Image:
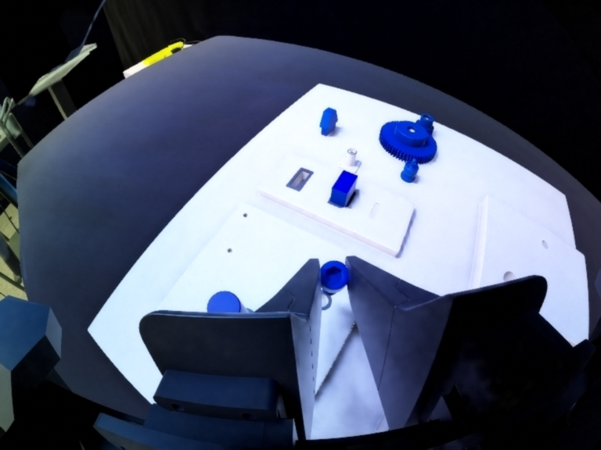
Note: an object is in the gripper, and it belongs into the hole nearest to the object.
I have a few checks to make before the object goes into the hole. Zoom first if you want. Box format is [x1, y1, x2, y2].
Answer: [280, 240, 380, 340]
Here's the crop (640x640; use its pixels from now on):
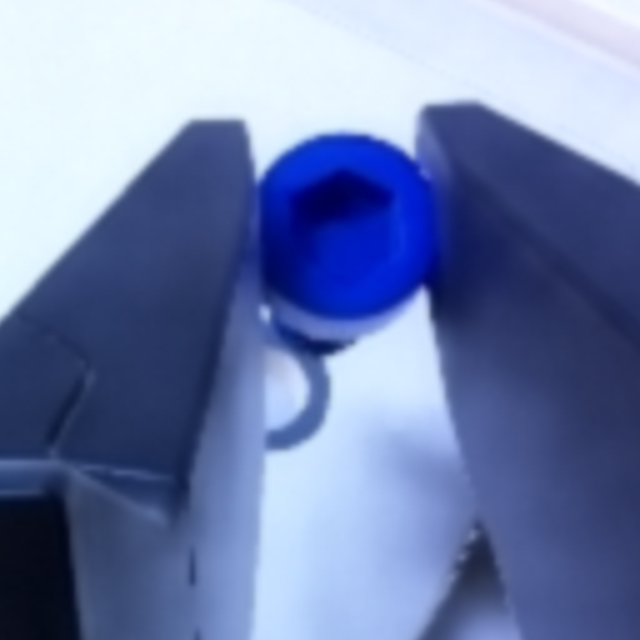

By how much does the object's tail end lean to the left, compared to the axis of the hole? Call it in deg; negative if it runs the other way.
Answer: 0

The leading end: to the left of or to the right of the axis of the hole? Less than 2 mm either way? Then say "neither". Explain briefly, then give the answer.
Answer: Leading end at (318, 308), hole at (261, 386)
Gap along the axis ≈ 24.8 mm
Pushed straight in, it lands at (292, 395)
Its miss has a component of 32.5 px to the right
Scale that way ≈ 10.63 px/mm
Offset = 32.5 / 10.63 = 3.1 mm
Final answer: right

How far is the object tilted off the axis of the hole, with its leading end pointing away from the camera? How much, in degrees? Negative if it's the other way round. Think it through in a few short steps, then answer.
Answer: If it were straight, the object would be seen about 20° from end-on
It's seen about 12° from end-on
Its tail end leans 20 - 12 = 8° nearer to the camera, so its leading end points further from the camera
Final answer: 8

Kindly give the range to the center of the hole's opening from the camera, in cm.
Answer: 15.6 cm

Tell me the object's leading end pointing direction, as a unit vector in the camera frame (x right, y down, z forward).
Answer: [0.05, 0.42, 0.90]

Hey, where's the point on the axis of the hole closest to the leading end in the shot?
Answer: (282, 298)

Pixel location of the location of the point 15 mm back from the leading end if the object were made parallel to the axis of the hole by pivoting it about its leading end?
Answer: (339, 238)

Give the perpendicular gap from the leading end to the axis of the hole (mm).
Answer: 3.1
